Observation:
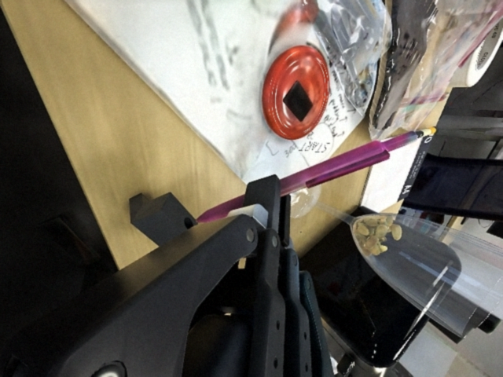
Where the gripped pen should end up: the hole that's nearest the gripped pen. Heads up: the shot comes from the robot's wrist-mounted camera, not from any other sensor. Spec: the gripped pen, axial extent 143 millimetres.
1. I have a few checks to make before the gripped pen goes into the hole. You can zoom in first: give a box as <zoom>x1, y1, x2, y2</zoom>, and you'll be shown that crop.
<zoom>160, 170, 260, 270</zoom>
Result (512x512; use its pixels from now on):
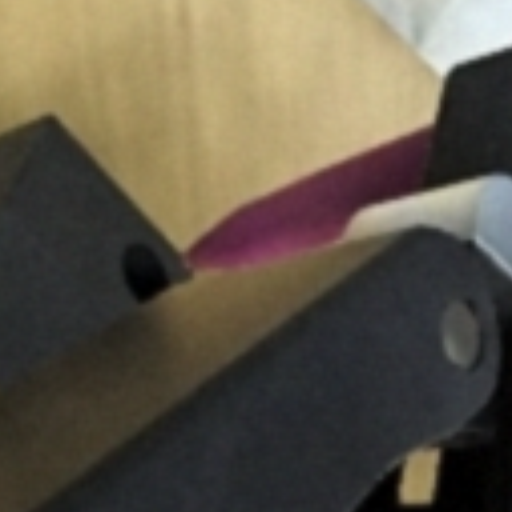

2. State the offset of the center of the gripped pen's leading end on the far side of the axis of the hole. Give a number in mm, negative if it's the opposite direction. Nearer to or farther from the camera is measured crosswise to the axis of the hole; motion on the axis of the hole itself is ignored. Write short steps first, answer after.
Leading end at (186, 261), hole at (146, 275)
Gap along the axis ≈ 12.6 mm
Pushed straight in, it lands at (118, 287)
Its miss has a component of 30.3 px toward the camera
Scale that way ≈ 3.71 px/mm
Offset = 30.3 / 3.71 = 8.2 mm
Answer: -8.2

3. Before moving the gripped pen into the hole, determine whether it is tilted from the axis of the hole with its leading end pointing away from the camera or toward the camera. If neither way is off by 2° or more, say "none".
Away
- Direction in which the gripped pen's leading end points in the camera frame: [-0.85, 0.35, 0.40]
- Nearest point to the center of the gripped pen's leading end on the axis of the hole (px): (211, 250)
